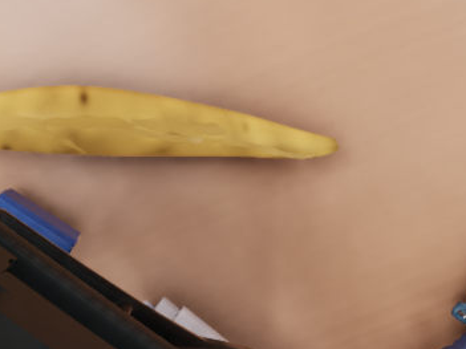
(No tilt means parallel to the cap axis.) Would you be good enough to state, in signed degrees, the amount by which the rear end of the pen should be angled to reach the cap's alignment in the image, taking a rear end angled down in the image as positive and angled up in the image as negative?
-6°
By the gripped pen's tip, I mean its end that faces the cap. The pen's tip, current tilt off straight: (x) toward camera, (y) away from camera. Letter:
y
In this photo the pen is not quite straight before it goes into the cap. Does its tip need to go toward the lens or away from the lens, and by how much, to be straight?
Toward the lens, 8°
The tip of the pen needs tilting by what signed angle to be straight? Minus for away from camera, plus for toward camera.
+8°
